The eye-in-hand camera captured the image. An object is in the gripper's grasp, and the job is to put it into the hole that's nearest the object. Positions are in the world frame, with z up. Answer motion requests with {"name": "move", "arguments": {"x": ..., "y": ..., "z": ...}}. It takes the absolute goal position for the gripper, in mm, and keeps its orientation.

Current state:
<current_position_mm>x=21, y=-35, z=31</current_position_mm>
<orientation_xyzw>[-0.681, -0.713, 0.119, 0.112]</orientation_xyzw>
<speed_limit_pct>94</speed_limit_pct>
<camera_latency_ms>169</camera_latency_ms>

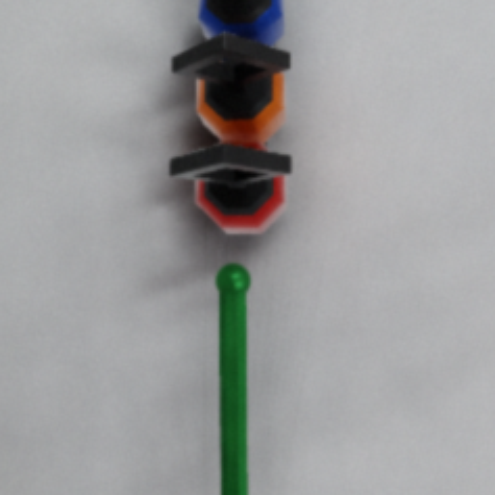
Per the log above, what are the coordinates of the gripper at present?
x=21, y=-35, z=31

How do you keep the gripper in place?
{"name": "move", "arguments": {"x": 21, "y": -35, "z": 31}}
